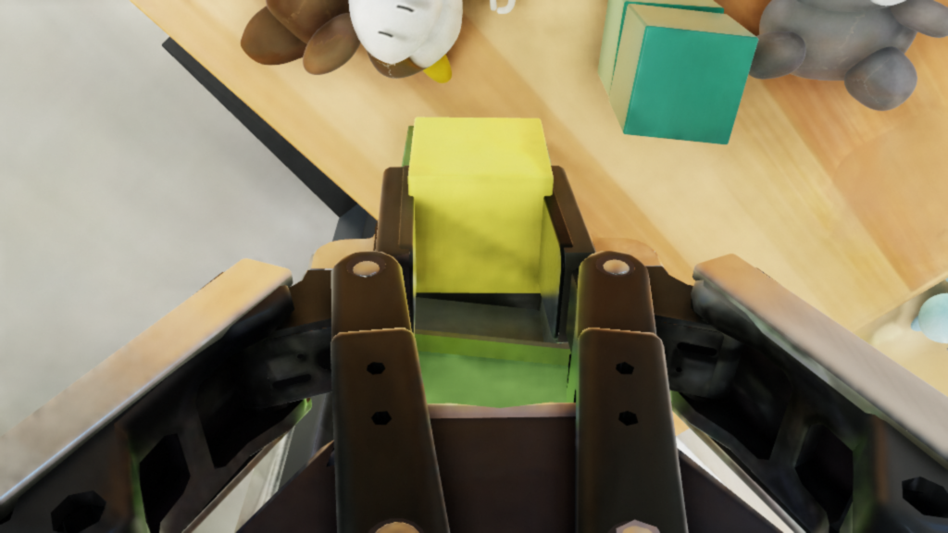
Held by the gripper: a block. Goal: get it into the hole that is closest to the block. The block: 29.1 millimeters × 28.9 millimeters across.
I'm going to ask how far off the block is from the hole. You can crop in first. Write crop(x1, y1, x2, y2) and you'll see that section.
crop(330, 40, 700, 410)
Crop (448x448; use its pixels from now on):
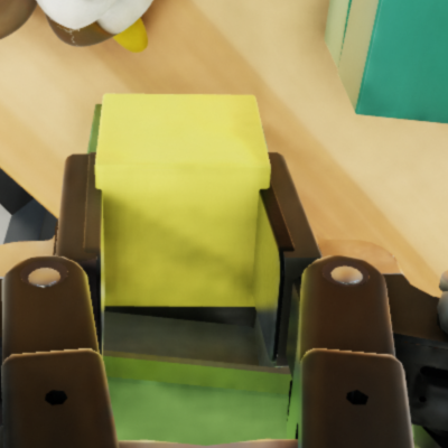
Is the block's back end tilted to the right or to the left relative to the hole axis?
left
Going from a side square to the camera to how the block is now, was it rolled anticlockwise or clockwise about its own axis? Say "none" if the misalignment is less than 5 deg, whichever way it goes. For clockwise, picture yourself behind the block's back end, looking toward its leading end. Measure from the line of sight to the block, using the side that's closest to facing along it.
none
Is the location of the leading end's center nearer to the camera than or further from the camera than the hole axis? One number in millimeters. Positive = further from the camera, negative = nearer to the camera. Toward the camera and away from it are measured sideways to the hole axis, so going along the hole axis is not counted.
2.5
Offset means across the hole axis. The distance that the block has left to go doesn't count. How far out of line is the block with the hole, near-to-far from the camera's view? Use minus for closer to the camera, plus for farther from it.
+2.5 mm
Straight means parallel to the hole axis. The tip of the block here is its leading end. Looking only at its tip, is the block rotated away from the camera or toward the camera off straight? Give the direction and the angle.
Away from the camera, 4.1°
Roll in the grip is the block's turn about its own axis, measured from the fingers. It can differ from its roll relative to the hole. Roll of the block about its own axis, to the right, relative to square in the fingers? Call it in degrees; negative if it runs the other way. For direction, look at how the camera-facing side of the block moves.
-0.1
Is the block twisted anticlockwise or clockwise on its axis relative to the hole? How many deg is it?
0.7 deg anticlockwise
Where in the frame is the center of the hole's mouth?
(189, 306)
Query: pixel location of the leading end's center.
(177, 263)
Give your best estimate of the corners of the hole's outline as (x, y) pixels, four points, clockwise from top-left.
(107, 253), (265, 270), (283, 368), (97, 349)
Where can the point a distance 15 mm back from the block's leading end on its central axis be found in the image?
(179, 196)
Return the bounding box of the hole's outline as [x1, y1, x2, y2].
[97, 253, 283, 368]
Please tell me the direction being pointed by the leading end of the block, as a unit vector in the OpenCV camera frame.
[-0.02, 0.81, 0.58]
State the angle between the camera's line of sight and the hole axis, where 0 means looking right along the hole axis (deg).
56.5
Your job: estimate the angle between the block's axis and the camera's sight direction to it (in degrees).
55.3
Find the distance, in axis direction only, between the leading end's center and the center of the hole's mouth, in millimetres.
8.1
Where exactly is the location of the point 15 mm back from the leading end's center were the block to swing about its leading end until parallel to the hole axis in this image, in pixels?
(188, 195)
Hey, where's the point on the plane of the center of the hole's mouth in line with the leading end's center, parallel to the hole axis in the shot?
(172, 297)
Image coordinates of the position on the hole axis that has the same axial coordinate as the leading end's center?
(195, 272)
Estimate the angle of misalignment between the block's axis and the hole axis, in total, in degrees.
7.5
